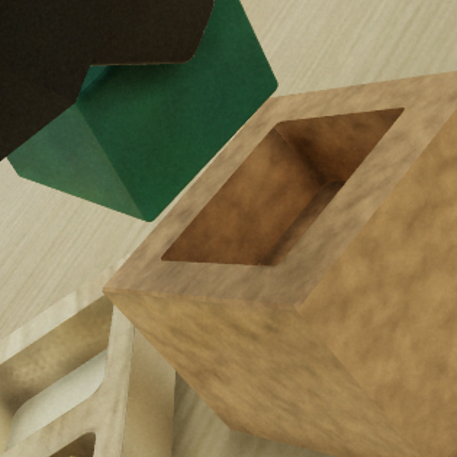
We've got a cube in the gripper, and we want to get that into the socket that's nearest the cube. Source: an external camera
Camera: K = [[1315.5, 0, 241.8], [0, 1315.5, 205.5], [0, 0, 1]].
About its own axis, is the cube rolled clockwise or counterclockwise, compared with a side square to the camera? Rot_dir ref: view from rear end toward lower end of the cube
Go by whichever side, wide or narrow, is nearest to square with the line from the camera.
Counterclockwise
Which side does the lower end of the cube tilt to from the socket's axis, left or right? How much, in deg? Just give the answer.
Left, 10°
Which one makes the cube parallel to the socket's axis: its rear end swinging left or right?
Left
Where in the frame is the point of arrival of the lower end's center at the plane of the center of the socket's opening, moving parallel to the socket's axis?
(218, 217)
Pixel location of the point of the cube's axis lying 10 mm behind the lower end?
(121, 86)
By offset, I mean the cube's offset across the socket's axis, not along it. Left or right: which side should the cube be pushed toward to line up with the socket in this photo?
right
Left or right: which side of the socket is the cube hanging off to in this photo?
left
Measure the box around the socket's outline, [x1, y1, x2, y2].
[158, 106, 407, 266]
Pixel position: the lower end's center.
(147, 134)
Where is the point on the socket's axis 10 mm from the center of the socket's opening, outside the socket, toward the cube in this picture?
(240, 141)
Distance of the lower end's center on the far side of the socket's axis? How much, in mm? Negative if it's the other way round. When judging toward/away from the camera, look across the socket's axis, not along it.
6
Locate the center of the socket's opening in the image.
(277, 186)
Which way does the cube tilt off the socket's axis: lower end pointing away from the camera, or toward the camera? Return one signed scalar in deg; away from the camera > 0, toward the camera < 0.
17
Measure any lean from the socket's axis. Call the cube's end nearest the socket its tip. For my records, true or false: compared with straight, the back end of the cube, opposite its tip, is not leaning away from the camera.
True
